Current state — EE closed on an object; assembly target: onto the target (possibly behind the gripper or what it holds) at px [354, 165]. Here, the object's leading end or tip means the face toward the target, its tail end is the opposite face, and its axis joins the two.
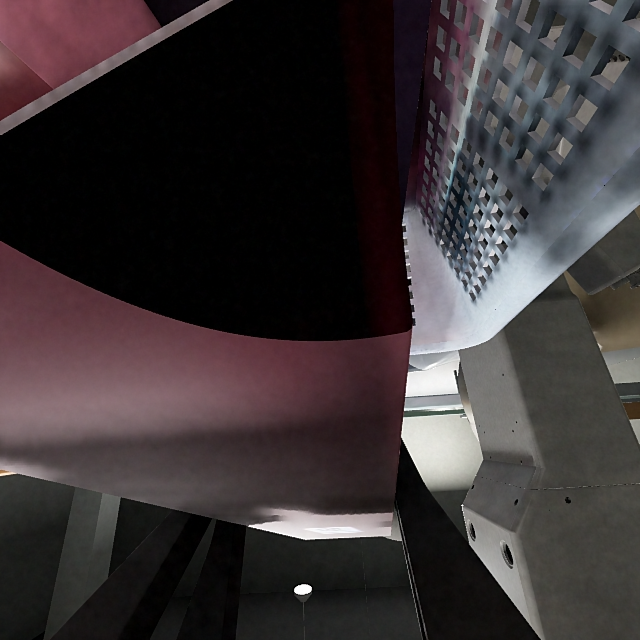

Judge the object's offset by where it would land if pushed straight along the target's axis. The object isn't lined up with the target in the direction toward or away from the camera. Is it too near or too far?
Too far
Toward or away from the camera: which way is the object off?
Away from the camera
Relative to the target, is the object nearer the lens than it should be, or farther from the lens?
Farther
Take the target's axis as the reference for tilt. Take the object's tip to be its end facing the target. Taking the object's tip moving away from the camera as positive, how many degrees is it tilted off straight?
17°
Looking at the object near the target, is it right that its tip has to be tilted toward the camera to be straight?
Yes
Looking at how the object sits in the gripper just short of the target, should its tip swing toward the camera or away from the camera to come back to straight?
Its tip should swing 17° toward the camera.
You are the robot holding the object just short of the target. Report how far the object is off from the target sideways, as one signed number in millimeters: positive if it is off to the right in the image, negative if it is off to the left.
-28 mm
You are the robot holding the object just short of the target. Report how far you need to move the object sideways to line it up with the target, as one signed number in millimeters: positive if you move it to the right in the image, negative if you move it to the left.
+28 mm
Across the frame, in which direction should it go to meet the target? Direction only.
right
